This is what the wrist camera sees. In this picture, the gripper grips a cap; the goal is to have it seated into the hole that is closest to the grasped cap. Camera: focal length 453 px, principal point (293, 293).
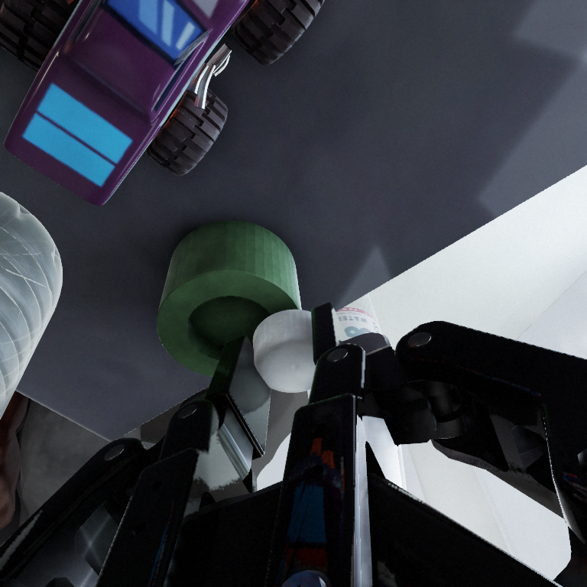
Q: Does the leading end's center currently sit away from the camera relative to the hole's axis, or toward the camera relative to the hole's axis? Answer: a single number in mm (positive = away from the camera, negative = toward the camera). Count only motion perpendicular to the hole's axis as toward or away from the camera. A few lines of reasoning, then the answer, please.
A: Leading end at (292, 339), hole at (231, 330)
Gap along the axis ≈ 2.0 mm
Pushed straight in, it lands at (292, 336)
Its miss has a component of 7.5 px away from the camera
Scale that way ≈ 2.13 px/mm
Offset = 7.5 / 2.13 = 3.5 mm
=> 3.5

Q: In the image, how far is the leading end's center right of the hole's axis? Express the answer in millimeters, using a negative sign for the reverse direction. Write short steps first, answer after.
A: Leading end at (292, 339), hole at (231, 330)
Gap along the axis ≈ 2.0 mm
Pushed straight in, it lands at (292, 336)
Its miss has a component of 60.8 px right
Scale that way ≈ 2.91 px/mm
Offset = 60.8 / 2.91 = 20.9 mm
=> 20.9
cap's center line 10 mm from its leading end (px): (294, 361)
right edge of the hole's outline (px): (275, 329)
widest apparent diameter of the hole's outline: 88 px
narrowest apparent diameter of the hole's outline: 65 px
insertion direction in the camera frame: [-0.07, -0.61, 0.79]
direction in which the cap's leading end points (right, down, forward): [-0.08, -0.61, 0.79]
